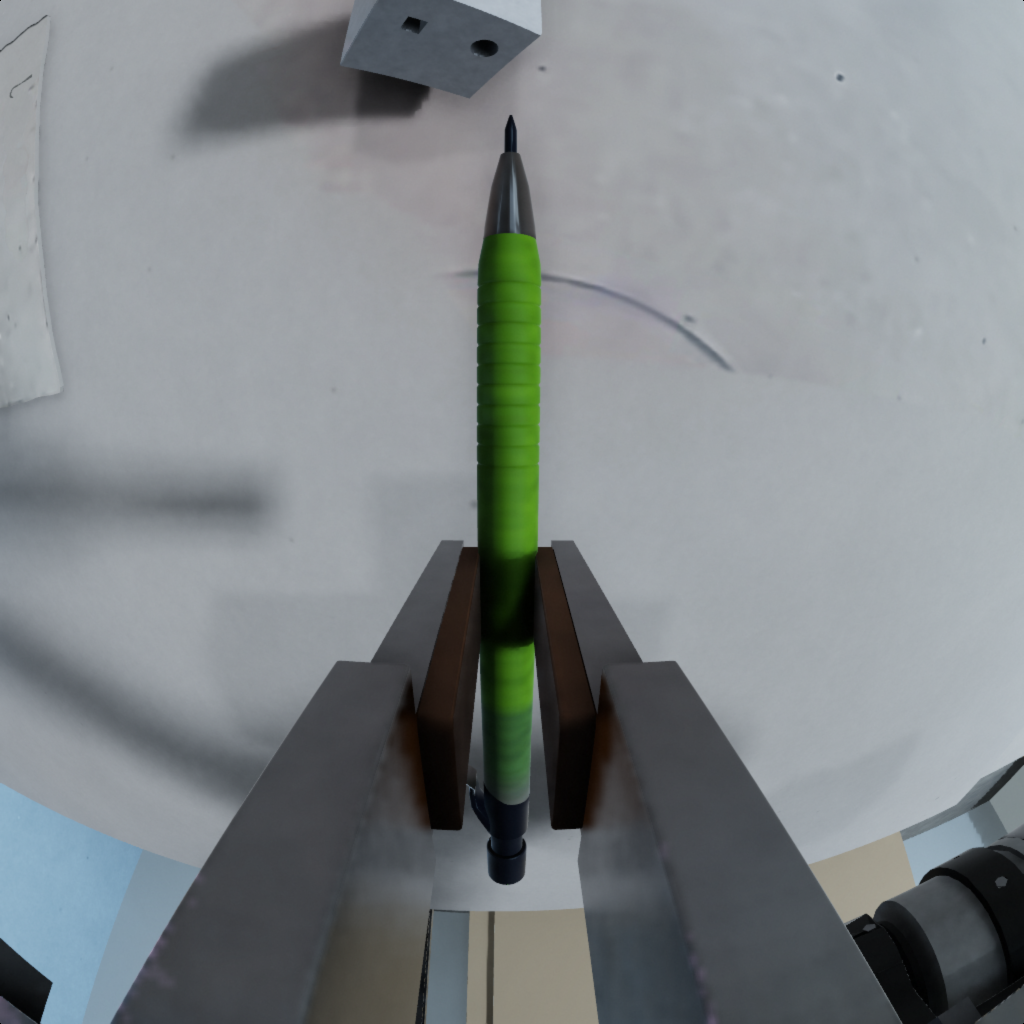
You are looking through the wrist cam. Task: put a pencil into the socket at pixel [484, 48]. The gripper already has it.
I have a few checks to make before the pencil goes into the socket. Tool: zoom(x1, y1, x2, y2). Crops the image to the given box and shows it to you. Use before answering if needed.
zoom(340, 0, 650, 310)
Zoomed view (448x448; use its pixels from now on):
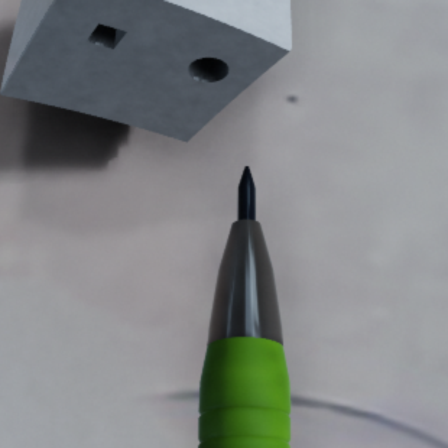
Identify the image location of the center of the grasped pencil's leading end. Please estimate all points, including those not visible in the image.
(247, 167)
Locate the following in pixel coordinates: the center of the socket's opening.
(208, 70)
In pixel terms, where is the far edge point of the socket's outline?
(208, 82)
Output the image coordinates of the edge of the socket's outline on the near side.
(208, 57)
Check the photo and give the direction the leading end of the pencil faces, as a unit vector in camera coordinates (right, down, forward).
[0.01, -0.97, -0.25]
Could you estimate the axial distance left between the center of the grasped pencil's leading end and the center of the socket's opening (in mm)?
18.4 mm
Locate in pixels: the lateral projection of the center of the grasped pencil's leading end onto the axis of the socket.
(204, 176)
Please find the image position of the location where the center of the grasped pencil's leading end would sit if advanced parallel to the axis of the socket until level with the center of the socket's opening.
(248, 60)
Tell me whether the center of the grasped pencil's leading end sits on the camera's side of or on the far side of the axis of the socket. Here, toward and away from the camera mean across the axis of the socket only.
Camera's side
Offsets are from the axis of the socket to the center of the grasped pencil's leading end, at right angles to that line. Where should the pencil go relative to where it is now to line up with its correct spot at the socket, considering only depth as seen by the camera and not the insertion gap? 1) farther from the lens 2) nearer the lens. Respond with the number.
1
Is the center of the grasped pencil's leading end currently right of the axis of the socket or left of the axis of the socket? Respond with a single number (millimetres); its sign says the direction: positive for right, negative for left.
4.8
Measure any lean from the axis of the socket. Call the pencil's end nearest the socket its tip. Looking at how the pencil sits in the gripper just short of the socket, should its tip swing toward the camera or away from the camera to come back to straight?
Its tip should swing 5° away from the camera.
